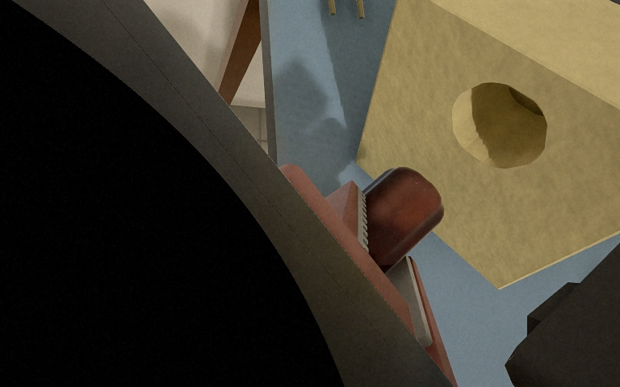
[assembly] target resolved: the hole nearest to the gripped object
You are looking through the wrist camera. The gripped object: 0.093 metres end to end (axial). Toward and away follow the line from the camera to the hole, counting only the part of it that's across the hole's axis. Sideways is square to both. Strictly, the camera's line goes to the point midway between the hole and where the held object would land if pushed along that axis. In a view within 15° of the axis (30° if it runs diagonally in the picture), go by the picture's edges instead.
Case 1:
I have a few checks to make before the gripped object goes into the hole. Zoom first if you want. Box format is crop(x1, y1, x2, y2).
crop(350, 20, 620, 290)
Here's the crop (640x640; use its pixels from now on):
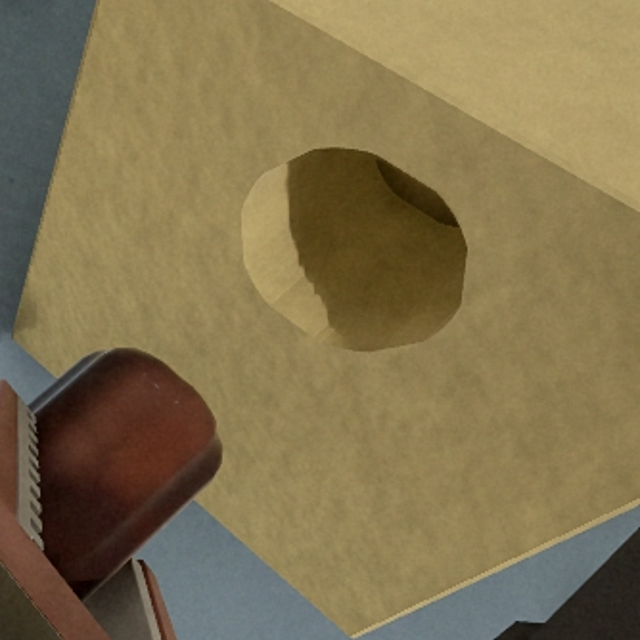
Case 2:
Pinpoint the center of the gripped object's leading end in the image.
[169, 397]
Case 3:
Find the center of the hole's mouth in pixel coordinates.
[341, 256]
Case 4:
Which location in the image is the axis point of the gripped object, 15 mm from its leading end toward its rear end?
[99, 460]
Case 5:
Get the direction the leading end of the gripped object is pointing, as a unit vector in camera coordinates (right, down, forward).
[0.76, -0.63, 0.17]
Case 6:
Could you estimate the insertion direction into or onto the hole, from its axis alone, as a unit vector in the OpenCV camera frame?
[0.75, -0.56, 0.35]
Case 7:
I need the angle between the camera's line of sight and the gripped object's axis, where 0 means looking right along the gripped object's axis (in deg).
66
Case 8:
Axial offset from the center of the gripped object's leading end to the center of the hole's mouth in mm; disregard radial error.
22.6 mm
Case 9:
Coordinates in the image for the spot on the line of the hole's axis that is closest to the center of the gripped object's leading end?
[244, 342]
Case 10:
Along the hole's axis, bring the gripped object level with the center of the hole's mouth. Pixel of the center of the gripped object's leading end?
[257, 320]
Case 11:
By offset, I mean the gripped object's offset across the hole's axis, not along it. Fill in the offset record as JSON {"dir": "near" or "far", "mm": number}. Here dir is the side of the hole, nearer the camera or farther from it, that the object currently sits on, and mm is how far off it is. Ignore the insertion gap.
{"dir": "far", "mm": 19.9}
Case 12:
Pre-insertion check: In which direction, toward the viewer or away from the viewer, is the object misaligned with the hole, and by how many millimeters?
Away from the viewer, 19.9 mm
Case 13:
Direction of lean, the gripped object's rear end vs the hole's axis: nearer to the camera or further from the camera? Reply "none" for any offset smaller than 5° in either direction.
further
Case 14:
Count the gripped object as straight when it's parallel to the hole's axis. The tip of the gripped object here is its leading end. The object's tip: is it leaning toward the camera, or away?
toward
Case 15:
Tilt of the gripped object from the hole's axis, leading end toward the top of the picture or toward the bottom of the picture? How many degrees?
0°
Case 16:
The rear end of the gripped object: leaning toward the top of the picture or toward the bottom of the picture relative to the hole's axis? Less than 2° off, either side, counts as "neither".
neither
